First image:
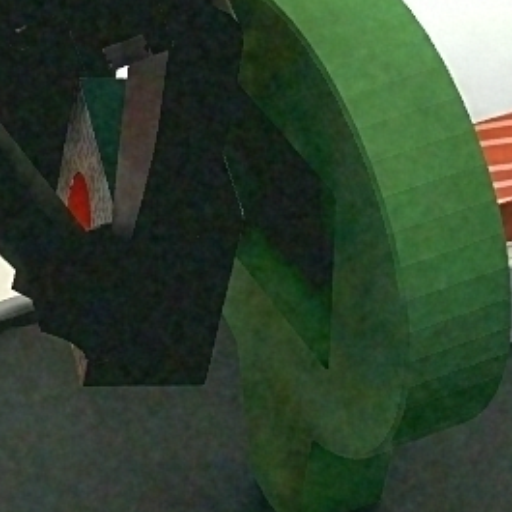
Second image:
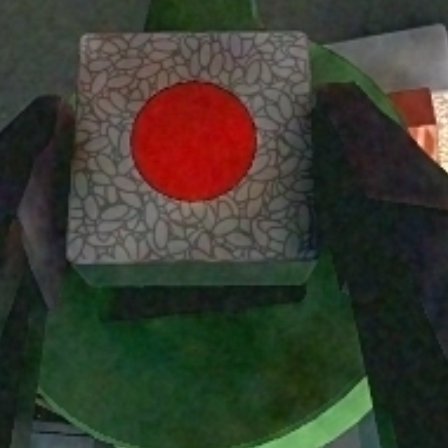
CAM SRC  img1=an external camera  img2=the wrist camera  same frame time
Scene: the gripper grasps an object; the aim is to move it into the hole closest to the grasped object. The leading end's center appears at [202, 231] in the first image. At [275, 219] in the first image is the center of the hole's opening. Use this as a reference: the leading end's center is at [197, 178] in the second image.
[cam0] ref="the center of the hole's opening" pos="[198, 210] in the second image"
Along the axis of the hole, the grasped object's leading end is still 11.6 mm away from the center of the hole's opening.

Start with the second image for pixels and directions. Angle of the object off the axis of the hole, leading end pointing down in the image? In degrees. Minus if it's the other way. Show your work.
Leading end at [197, 178]
20 mm back along its center line: [193, 140]
If it were straight, that would be at [159, 122]
The difference has a component of 19.9 px down in the image
At about 5.81 px/mm, that's 19.9 / 5.81 = 3.4 mm
Its back end leans asin(3.4 / 20) = 10° that way, so its leading end points up in the image
Final answer: -10
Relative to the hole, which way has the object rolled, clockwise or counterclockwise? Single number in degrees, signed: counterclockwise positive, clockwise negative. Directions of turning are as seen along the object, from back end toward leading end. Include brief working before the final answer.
Across its leading end, its midline runs from [91, 178] to [302, 177]
Matched to the hole, that would run from [91, 182] to [302, 173]
So it's rolled about 2° clockwise
Final answer: -2
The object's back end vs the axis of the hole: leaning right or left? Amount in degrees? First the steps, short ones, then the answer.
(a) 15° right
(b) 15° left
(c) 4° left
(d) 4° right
Leading end at [197, 178]
20 mm back along its center line: [193, 140]
If it were straight, that would be at [159, 122]
The difference has a component of 33.4 px right
At about 6.35 px/mm, that's 33.4 / 6.35 = 5.3 mm
Its back end leans asin(5.3 / 20) = 15° that way, so its leading end points left
Final answer: a
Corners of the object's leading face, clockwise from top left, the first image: [199, 75], [246, 217], [205, 389], [163, 244]
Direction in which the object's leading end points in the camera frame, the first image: [0.99, 0.00, 0.16]
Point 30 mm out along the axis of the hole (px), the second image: [142, 134]
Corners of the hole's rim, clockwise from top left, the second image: [108, 136], [290, 107], [306, 300], [97, 323]
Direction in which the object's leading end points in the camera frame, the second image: [0.01, 0.42, 0.91]
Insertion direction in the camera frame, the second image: [0.28, 0.55, 0.79]
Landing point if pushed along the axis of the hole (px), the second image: [215, 205]
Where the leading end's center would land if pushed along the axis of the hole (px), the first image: [265, 210]
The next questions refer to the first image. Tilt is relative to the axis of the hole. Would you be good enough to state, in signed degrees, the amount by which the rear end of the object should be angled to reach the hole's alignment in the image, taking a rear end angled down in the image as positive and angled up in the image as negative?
+18°
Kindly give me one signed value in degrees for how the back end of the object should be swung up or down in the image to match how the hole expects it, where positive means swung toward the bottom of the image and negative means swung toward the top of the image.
+18°
